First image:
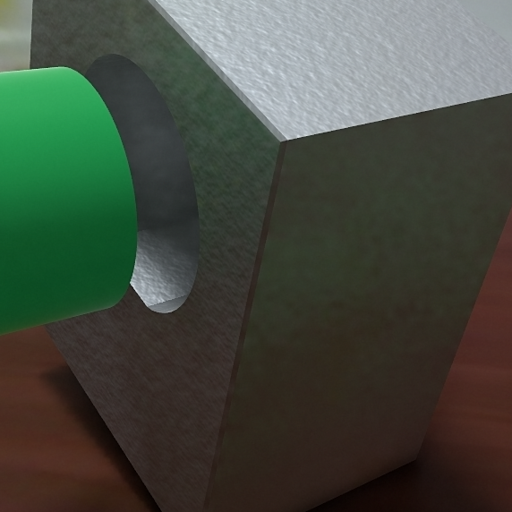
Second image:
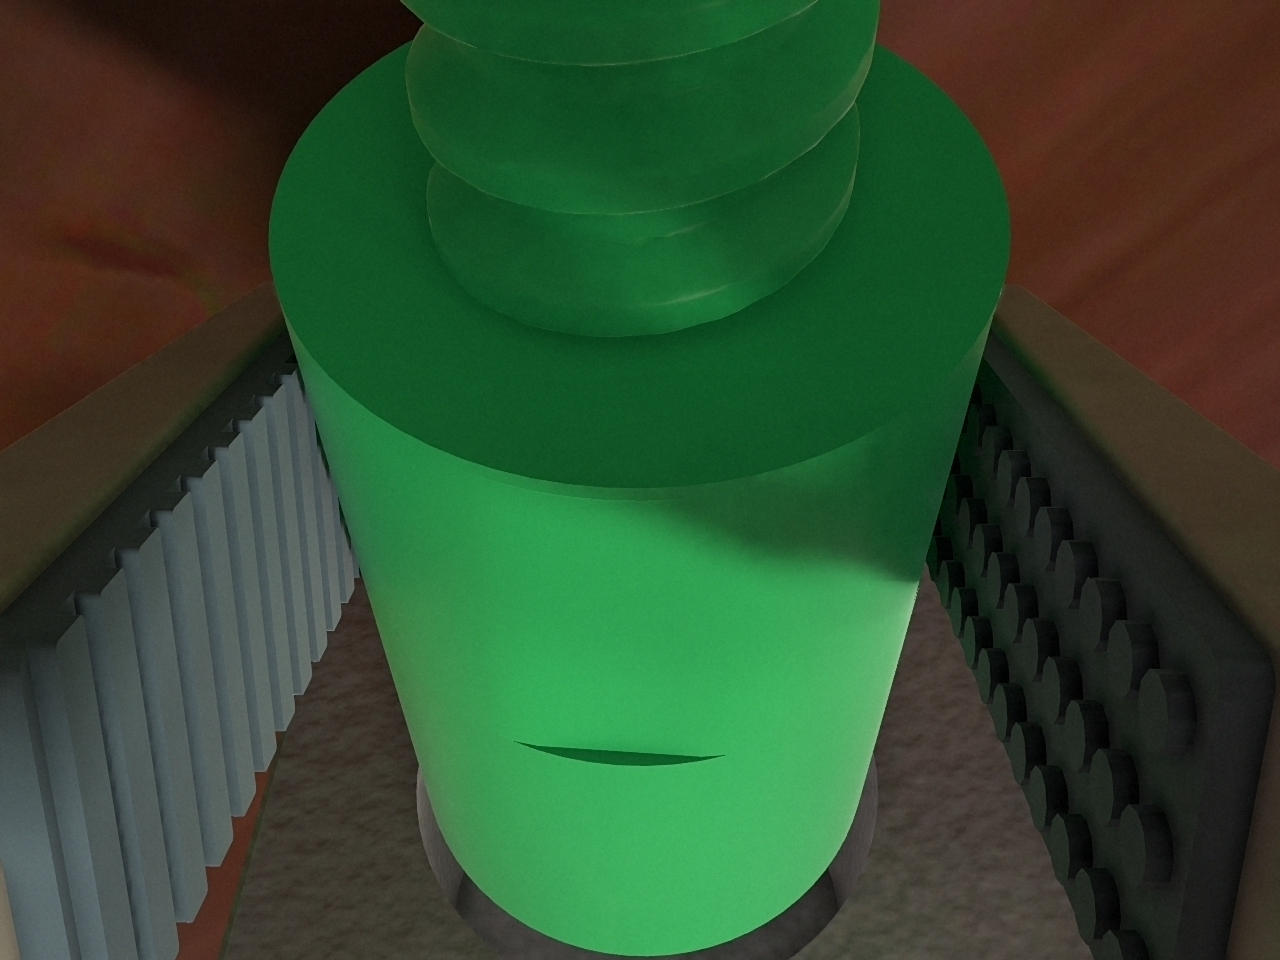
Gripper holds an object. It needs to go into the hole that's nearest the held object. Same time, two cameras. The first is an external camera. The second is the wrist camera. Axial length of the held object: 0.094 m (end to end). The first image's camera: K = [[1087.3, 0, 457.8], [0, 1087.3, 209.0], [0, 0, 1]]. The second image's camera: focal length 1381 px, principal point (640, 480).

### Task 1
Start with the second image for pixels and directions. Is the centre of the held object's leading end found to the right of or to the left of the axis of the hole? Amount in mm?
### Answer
0.3 mm left
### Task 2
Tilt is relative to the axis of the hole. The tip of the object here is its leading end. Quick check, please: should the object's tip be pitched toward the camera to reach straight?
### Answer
Yes
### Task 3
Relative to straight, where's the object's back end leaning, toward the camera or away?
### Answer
It's leaning toward the camera.
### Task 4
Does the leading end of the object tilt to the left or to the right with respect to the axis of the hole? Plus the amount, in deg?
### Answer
0°
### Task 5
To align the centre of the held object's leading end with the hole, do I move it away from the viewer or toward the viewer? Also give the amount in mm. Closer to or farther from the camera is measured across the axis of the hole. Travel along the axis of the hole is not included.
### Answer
1.9 mm away
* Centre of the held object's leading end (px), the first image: (78, 189)
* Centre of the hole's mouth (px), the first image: (133, 185)
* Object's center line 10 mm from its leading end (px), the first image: (20, 199)
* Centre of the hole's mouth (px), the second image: (647, 771)
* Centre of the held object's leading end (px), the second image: (644, 736)
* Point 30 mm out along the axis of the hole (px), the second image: (647, 600)
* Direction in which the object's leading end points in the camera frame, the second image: [0.01, 0.61, 0.79]
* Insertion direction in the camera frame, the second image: [0.00, 0.65, 0.76]
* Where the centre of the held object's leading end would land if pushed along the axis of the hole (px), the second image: (644, 788)
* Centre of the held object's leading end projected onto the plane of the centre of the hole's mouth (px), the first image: (134, 177)
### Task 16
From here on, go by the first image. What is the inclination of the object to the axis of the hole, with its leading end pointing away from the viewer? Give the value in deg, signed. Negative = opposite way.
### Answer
2
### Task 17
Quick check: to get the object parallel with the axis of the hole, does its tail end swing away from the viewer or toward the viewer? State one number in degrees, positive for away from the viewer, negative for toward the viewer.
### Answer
2
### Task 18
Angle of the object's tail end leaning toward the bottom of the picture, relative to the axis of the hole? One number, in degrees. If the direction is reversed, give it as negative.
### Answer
-2
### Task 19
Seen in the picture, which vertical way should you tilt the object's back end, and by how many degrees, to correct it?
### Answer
Down, 2°
